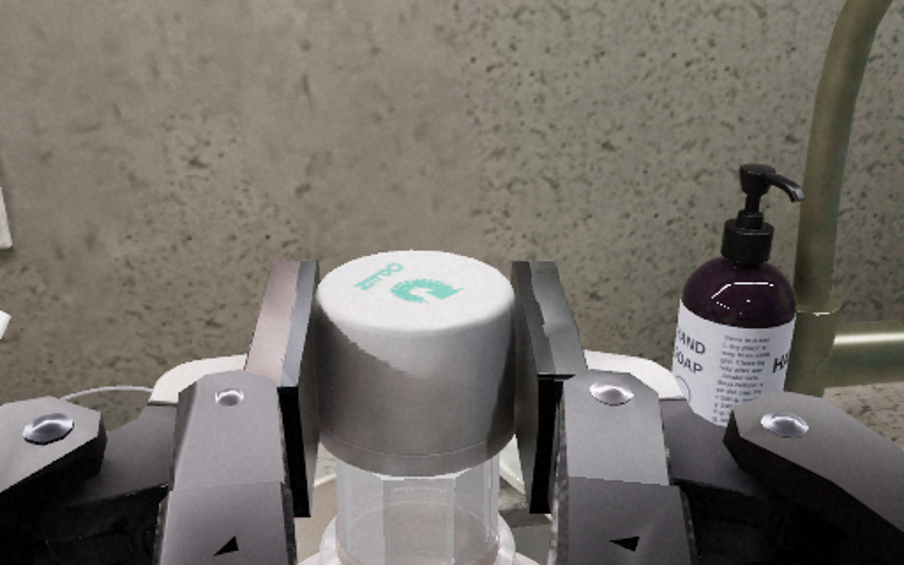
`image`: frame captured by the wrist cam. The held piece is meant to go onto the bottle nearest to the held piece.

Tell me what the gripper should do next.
Shift the held piece 2 mm to the near side. Then push it straight on.
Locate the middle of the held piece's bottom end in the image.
(415, 417)
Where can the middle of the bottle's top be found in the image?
(417, 431)
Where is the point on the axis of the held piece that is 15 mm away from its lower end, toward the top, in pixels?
(415, 334)
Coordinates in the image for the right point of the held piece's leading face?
(517, 416)
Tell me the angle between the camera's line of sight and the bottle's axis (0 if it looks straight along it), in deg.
57
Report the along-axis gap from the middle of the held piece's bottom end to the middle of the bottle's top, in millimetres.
1
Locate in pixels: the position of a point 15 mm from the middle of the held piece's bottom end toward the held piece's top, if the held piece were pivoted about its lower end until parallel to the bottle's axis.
(415, 333)
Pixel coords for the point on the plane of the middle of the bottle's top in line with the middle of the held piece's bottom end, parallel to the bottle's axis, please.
(415, 423)
